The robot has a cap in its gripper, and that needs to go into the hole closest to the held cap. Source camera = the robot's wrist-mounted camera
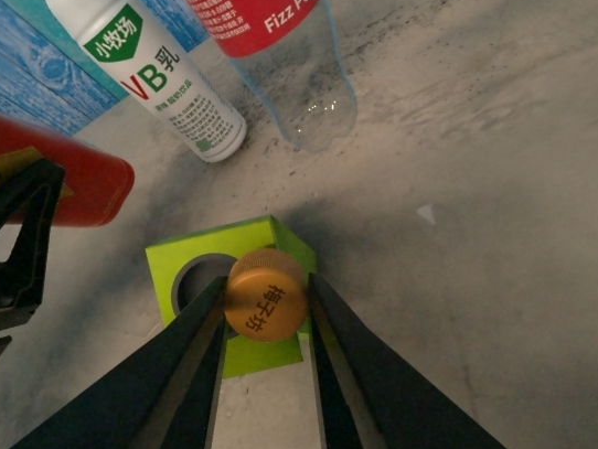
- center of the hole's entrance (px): x=215, y=297
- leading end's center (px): x=267, y=282
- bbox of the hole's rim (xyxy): [176, 258, 254, 335]
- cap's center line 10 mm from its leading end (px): x=266, y=299
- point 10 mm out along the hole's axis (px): x=209, y=308
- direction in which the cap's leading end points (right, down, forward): [0.02, -0.25, 0.97]
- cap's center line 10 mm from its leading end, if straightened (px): x=266, y=293
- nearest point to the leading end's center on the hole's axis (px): x=211, y=305
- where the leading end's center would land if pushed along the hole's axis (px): x=267, y=276
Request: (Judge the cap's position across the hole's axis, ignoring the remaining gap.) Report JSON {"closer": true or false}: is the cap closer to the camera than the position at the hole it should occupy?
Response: {"closer": true}
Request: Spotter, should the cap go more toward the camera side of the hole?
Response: No
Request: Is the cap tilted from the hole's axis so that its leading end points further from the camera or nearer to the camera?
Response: nearer
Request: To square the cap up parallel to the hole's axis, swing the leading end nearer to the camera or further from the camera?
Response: further
